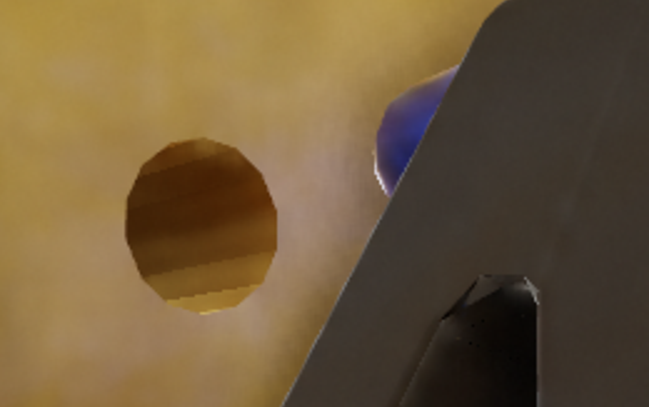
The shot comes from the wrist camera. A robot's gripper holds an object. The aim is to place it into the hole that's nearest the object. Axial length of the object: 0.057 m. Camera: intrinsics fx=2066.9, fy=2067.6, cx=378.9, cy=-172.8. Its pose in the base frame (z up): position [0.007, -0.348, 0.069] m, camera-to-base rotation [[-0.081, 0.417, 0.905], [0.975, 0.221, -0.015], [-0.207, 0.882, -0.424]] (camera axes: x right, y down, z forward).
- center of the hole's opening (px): (203, 224)
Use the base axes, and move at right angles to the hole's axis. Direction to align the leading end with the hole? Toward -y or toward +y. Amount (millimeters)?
7 mm -y
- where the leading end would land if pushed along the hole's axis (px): (373, 173)
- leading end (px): (415, 163)
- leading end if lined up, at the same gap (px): (241, 215)
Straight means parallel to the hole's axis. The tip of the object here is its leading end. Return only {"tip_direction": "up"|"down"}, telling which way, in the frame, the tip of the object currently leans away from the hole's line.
{"tip_direction": "down"}
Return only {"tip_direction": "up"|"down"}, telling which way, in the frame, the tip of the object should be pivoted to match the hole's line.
{"tip_direction": "up"}
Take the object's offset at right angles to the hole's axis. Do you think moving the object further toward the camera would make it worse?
No
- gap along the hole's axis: 4 mm
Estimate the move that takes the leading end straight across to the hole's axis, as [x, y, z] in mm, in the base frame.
[-3.9, -7.4, 5.3]
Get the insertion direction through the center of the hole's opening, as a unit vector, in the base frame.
[0.88, -0.47, 0.00]
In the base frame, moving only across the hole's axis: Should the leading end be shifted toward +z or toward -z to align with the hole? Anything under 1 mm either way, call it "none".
+z
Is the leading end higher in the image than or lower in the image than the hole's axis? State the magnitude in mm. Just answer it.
0 mm
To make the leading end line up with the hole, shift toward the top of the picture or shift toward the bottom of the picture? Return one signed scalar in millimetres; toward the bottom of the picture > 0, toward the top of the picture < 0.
0
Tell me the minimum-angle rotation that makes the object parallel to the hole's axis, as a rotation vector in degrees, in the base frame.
[2, 4, -1]
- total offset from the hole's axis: 10 mm
